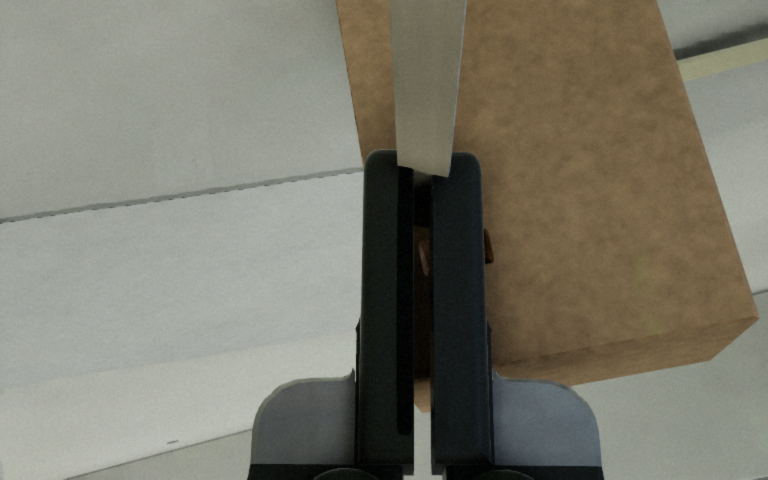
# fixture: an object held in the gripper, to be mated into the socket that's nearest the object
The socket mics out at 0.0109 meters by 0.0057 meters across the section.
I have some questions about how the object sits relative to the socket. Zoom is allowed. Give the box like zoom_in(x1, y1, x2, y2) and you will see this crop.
zoom_in(280, 90, 520, 330)
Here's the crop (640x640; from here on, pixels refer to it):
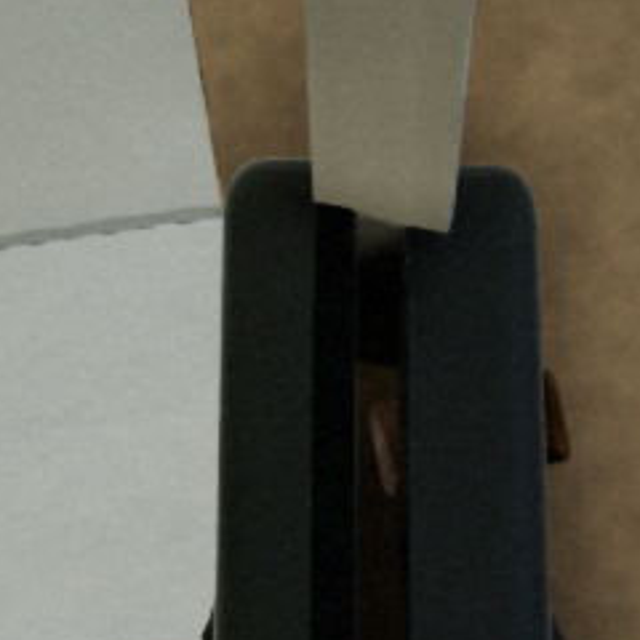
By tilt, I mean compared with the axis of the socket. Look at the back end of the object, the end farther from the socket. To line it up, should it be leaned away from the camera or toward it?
Away
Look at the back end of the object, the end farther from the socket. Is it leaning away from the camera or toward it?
Toward it
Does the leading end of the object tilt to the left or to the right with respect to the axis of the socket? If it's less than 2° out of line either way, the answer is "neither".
Left
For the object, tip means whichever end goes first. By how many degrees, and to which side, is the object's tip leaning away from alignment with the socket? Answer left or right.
6 degrees, left
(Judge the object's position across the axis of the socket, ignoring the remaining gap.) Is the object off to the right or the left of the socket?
It's off to the left.
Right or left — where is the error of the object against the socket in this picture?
Left
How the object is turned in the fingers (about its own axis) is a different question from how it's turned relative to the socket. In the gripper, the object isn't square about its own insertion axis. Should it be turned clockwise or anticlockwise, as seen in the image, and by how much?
anticlockwise, 12°
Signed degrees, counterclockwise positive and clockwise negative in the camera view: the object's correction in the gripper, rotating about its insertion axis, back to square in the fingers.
12°
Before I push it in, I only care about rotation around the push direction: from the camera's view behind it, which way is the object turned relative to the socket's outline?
Clockwise
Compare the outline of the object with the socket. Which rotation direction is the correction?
Counterclockwise
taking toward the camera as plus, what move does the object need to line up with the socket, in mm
+4.2 mm
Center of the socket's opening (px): (469, 432)
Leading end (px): (379, 355)
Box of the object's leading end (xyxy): [328, 334, 430, 376]
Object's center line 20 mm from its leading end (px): (383, 214)
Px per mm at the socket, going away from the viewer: 16.5
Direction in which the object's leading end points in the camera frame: [0.03, 0.32, 0.95]
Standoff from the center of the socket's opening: 4.8 mm
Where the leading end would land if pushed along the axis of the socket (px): (388, 383)
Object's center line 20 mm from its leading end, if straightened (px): (336, 213)
